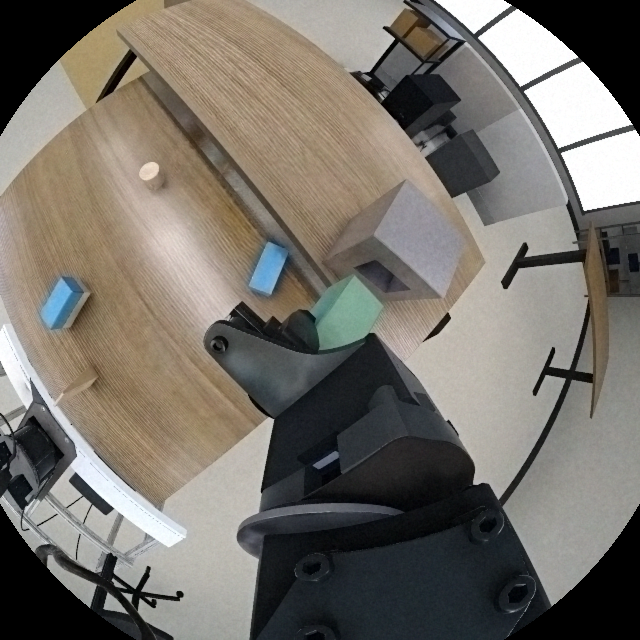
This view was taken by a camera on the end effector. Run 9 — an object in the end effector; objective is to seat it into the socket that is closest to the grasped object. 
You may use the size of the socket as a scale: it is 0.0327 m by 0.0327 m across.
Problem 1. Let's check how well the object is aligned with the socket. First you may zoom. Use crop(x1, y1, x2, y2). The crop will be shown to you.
crop(300, 220, 480, 400)
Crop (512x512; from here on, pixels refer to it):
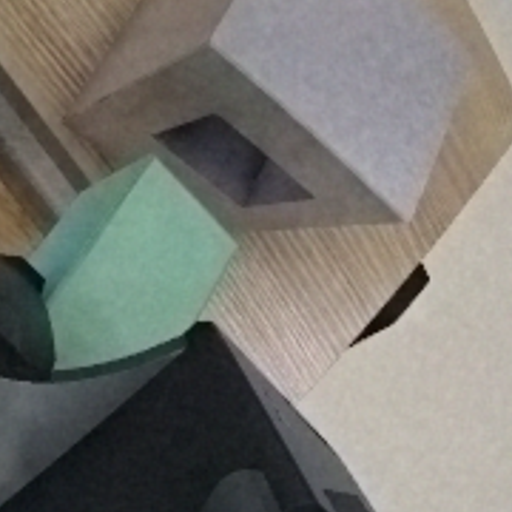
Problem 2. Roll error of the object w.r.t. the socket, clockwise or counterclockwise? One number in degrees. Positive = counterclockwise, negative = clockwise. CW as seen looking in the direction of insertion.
-1.7
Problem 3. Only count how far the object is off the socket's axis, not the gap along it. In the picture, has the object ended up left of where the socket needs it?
Yes
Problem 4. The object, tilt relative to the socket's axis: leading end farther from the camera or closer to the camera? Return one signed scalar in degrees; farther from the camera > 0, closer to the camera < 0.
19.4
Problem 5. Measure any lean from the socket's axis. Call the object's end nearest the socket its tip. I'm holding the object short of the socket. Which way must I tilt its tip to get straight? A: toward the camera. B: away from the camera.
A
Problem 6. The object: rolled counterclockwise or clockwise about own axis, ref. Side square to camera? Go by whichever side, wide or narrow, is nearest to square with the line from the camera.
clockwise
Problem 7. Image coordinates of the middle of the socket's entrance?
(230, 165)
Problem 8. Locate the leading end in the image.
(159, 215)
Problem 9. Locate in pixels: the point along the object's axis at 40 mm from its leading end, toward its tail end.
(73, 345)
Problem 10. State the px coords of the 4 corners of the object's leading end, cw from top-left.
(81, 190), (154, 149), (242, 244), (162, 271)
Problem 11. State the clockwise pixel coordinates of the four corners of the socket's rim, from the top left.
(150, 135), (215, 112), (317, 199), (241, 207)
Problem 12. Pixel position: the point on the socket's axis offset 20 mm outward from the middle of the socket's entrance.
(192, 233)
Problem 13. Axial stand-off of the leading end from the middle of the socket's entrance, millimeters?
20.3 mm
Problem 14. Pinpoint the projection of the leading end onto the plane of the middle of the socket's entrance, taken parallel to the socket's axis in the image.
(198, 147)
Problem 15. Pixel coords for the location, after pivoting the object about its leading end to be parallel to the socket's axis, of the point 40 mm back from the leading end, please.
(73, 363)
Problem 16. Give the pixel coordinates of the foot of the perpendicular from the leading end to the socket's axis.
(192, 234)
